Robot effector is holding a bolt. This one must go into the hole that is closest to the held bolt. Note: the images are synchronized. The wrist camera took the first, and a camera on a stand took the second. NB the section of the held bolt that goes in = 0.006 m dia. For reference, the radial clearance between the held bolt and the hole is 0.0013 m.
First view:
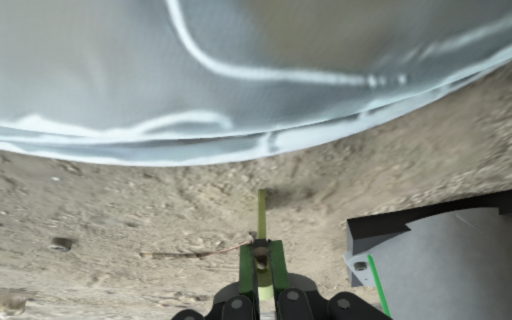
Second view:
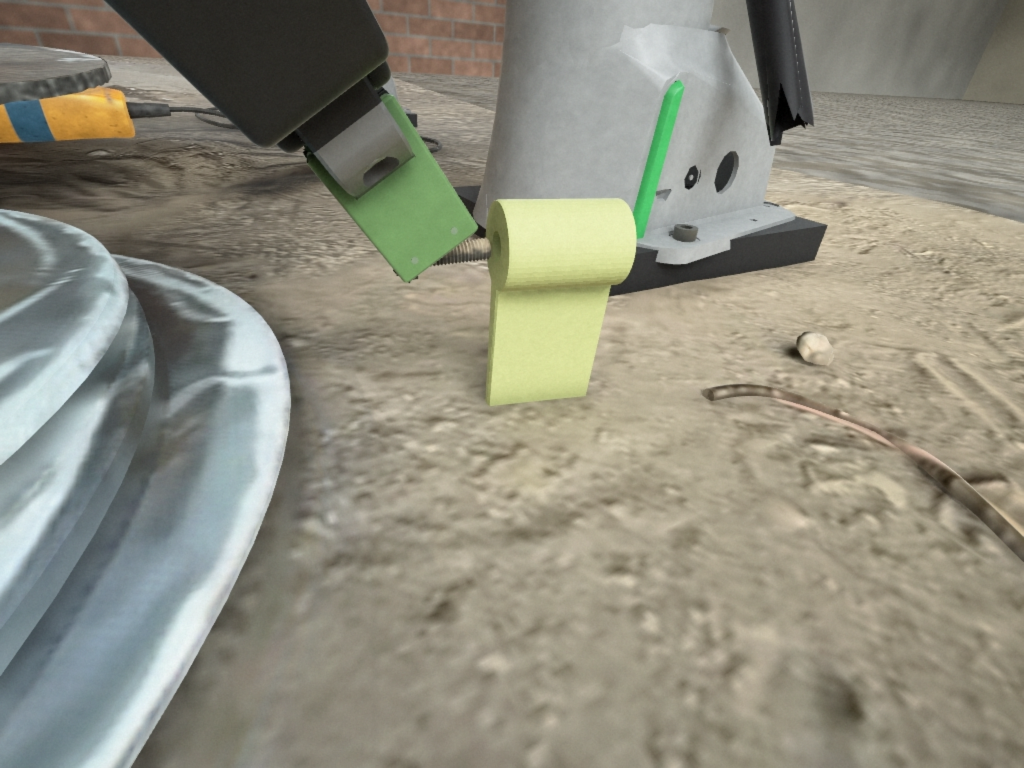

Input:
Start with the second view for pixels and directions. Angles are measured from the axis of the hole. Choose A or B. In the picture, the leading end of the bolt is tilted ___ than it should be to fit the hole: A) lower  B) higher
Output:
B
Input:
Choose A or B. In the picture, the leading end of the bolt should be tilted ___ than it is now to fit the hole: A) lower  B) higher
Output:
A
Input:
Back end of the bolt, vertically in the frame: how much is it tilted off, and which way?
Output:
5°, down
